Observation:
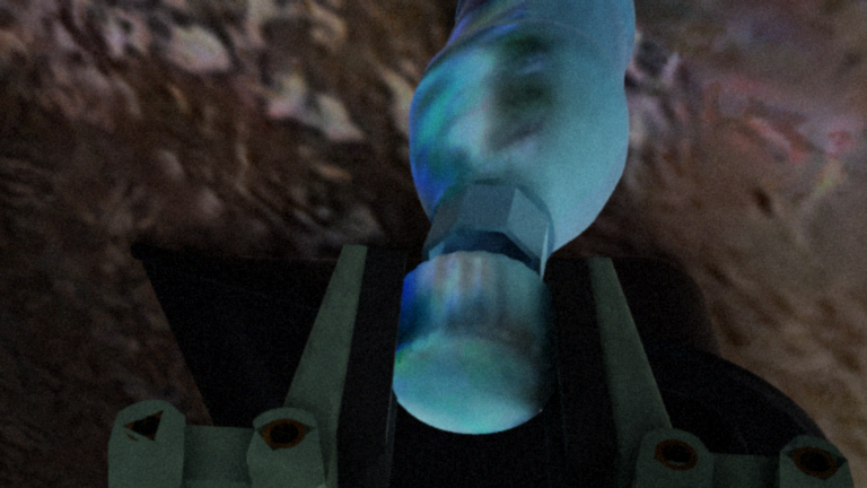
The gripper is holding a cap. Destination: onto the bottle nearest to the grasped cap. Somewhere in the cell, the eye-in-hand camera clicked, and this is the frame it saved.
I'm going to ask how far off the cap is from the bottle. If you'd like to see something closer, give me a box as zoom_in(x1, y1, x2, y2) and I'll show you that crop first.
zoom_in(310, 150, 630, 470)
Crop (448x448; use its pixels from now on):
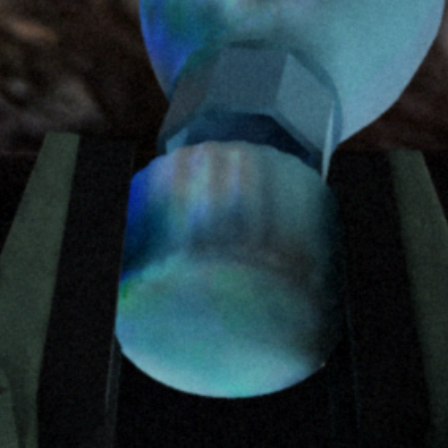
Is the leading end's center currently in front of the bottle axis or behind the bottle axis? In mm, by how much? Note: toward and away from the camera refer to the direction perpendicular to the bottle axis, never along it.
in front, 2 mm
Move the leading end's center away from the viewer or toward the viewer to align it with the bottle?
away
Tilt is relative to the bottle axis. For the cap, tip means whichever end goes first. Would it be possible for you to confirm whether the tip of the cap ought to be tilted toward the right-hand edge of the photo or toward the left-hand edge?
It ought to be tilted toward the right-hand edge.
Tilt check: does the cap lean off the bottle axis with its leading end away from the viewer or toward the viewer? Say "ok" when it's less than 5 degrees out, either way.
toward
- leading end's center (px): (228, 220)
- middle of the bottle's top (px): (238, 173)
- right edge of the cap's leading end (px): (338, 236)
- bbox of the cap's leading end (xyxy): [115, 138, 341, 294]
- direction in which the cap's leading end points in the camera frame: [0.04, -0.68, 0.73]
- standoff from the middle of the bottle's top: 14 mm
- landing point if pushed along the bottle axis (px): (243, 164)
